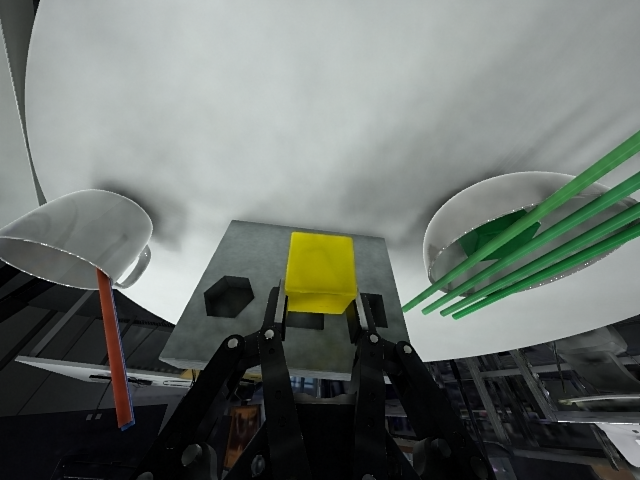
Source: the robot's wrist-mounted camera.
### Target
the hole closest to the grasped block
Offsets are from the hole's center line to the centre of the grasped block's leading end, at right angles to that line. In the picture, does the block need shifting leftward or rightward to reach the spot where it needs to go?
It needs shifting leftward.

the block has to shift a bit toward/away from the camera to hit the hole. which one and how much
toward, 4.5 mm

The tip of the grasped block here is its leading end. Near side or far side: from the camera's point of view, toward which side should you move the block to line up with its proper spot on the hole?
Near side

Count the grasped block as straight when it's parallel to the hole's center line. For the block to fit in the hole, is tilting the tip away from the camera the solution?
No

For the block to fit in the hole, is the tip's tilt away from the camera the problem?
Yes

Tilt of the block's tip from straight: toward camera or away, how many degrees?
Away, 7°

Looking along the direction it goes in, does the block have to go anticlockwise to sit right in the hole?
No
